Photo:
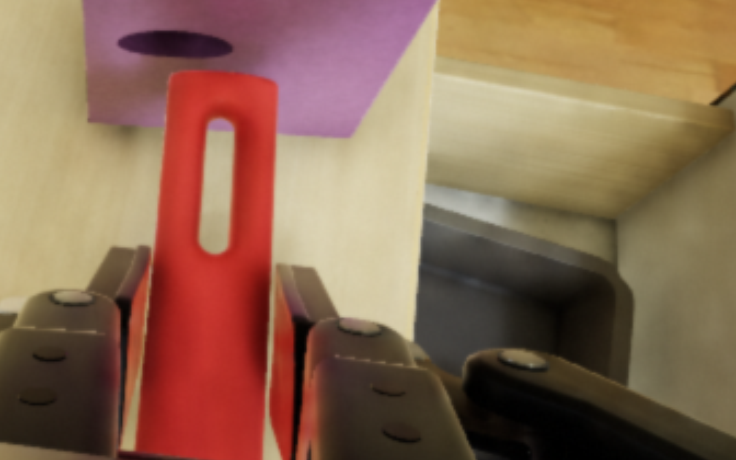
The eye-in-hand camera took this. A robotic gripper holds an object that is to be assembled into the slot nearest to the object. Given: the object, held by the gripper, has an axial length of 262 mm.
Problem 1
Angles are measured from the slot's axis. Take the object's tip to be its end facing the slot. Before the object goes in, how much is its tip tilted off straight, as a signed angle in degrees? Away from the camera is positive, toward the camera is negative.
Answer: -2°
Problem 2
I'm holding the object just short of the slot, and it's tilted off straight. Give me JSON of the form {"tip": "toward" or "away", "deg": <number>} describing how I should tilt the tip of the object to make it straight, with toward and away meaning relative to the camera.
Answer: {"tip": "away", "deg": 2}
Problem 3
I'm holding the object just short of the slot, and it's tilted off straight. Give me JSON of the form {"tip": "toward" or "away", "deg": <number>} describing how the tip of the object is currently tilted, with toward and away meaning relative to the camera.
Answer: {"tip": "toward", "deg": 2}
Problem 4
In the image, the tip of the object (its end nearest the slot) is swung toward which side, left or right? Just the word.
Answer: right
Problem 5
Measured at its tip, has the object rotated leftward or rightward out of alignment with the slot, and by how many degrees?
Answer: Rightward, 4°
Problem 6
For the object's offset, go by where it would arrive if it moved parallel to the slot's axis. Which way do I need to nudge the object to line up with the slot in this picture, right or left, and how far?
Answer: Left, 10.0 mm
